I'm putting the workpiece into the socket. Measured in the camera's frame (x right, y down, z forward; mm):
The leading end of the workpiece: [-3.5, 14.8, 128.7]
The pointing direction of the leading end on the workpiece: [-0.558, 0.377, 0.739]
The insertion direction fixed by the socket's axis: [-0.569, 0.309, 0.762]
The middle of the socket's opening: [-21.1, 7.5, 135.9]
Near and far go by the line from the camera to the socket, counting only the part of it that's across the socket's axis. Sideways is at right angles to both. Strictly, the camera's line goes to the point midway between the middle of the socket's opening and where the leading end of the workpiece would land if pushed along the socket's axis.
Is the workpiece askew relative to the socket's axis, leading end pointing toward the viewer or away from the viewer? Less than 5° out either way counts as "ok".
ok
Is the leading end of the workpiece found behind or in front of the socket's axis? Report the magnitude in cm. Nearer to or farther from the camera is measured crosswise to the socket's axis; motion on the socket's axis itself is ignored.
Behind, 0.53 cm
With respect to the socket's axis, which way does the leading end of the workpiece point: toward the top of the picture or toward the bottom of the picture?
Down
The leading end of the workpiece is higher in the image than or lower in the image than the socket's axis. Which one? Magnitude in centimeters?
Lower, 1.46 cm
